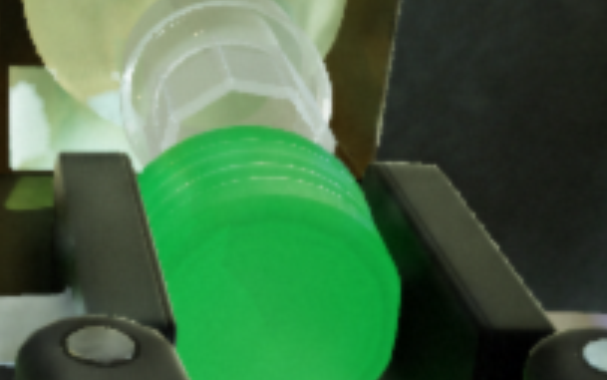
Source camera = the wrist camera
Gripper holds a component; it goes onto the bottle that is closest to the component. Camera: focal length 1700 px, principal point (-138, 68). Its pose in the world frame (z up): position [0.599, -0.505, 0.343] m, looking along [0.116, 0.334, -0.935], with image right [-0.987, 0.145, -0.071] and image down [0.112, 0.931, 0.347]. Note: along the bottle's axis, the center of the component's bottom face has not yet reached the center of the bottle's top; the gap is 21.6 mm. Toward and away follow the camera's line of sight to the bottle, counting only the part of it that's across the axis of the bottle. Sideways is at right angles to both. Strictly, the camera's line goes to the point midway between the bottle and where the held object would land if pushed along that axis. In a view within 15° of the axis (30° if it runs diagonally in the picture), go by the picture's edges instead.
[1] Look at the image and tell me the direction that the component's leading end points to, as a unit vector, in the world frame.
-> [0.02, -0.03, -1.00]

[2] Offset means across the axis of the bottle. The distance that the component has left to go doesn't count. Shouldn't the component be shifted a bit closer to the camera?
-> No

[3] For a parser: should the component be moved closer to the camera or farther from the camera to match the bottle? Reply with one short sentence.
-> It should be moved farther from the camera.

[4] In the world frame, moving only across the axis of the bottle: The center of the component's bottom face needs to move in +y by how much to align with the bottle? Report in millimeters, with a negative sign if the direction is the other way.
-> 1.8

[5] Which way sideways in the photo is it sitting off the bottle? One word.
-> left

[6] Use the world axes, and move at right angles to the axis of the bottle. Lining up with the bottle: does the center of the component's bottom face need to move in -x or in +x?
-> -x

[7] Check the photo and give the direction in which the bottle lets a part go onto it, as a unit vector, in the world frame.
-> [0.00, 0.00, -1.00]

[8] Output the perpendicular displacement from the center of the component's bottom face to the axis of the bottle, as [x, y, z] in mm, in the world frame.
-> [-3.6, 1.8, 0.0]

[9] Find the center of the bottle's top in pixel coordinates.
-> (244, 160)

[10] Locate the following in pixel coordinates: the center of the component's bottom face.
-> (236, 233)

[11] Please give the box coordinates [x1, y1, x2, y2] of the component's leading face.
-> [111, 119, 362, 342]

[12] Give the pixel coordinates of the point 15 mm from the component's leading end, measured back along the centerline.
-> (262, 308)

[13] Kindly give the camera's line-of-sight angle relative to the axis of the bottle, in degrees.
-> 24.7 degrees

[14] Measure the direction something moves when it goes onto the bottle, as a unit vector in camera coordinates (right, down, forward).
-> [0.07, -0.35, 0.94]

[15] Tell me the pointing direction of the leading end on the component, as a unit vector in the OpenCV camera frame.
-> [0.05, -0.37, 0.93]

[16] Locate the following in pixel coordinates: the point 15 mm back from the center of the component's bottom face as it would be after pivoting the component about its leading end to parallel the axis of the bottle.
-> (258, 305)

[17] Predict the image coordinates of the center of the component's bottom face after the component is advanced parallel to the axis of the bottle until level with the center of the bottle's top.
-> (210, 149)

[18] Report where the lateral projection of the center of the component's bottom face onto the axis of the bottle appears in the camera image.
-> (274, 246)
